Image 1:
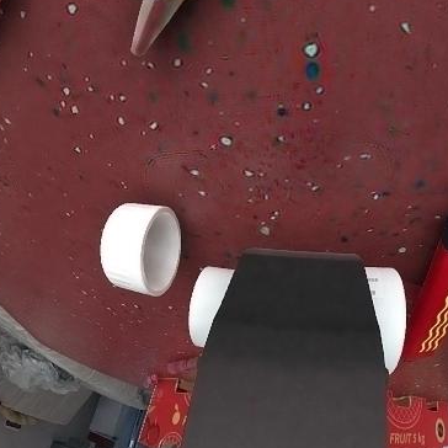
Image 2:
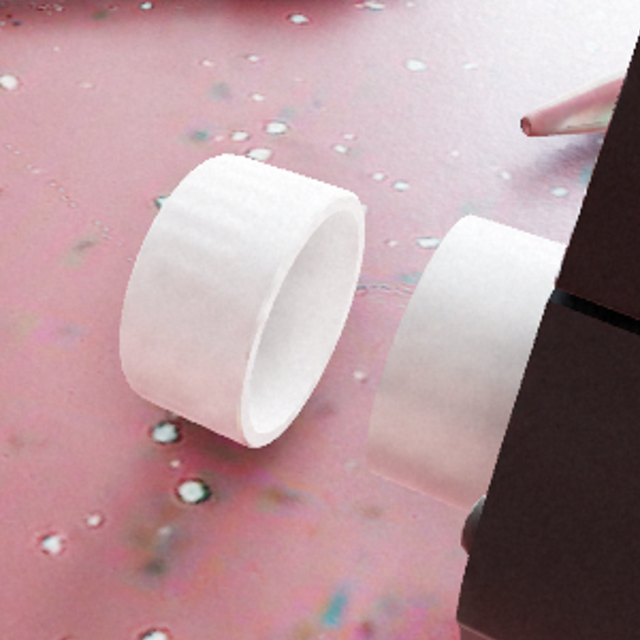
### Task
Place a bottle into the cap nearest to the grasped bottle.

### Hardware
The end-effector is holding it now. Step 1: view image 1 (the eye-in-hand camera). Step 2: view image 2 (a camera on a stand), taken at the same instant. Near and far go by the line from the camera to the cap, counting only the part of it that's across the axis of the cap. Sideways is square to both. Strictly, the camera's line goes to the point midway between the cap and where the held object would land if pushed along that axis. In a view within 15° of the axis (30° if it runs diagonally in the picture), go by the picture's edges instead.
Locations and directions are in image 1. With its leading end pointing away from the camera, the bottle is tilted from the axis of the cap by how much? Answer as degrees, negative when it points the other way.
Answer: 1
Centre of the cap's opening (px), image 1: [163, 251]
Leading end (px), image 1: [204, 306]
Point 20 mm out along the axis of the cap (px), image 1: [220, 260]
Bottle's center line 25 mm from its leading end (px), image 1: [284, 317]
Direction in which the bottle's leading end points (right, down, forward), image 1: [-0.99, -0.05, 0.14]
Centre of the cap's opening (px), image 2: [305, 323]
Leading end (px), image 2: [424, 346]
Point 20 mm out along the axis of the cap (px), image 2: [474, 390]
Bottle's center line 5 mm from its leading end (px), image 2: [474, 364]
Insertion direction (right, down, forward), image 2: [-0.86, -0.37, 0.36]
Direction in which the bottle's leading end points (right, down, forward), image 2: [-0.86, -0.36, 0.36]
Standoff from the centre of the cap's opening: 16.5 mm
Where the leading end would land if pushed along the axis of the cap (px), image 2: [271, 287]
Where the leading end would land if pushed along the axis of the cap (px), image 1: [158, 297]
